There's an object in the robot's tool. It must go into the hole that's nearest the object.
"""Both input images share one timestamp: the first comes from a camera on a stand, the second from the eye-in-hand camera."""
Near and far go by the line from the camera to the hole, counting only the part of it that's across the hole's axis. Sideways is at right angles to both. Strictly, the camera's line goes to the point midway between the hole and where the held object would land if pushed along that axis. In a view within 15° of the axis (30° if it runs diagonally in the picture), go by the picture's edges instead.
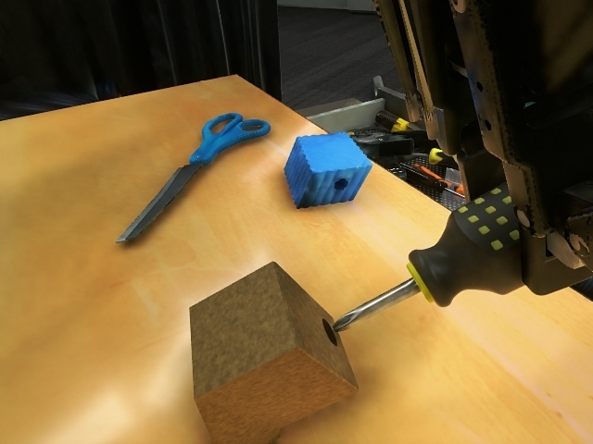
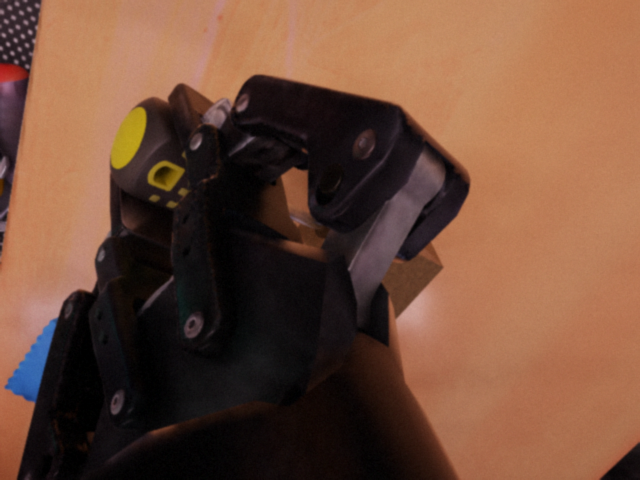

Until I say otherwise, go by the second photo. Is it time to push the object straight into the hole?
Yes. It's lined up and straight, so guide it straight in.

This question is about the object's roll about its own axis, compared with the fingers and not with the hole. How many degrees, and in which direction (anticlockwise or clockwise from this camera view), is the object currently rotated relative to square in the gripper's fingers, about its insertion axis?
13.1°, anticlockwise

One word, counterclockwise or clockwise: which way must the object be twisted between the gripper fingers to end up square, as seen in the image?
clockwise

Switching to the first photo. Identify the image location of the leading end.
(333, 329)

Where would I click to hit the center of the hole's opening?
(329, 332)

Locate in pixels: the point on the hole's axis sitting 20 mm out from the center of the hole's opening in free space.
(374, 310)

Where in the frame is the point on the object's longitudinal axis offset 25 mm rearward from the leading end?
(389, 299)

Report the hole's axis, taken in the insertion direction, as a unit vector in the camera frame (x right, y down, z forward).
[-0.86, 0.49, 0.17]

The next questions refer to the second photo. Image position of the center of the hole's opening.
(324, 226)

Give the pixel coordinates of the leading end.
(321, 225)

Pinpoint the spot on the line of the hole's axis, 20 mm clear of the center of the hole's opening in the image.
(295, 211)

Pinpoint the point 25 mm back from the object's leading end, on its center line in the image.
(284, 208)

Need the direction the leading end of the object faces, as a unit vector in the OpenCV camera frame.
[0.65, 0.27, 0.71]

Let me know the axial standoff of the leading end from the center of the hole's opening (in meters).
0.002

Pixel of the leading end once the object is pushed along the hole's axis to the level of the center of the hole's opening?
(324, 227)

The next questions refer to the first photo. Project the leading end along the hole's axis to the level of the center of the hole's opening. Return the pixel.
(329, 331)

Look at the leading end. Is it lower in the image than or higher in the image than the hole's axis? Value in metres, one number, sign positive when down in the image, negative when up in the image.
0.000

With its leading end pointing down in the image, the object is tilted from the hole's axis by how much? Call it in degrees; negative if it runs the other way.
+1.1

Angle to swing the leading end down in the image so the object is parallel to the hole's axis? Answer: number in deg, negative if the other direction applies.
-1.1
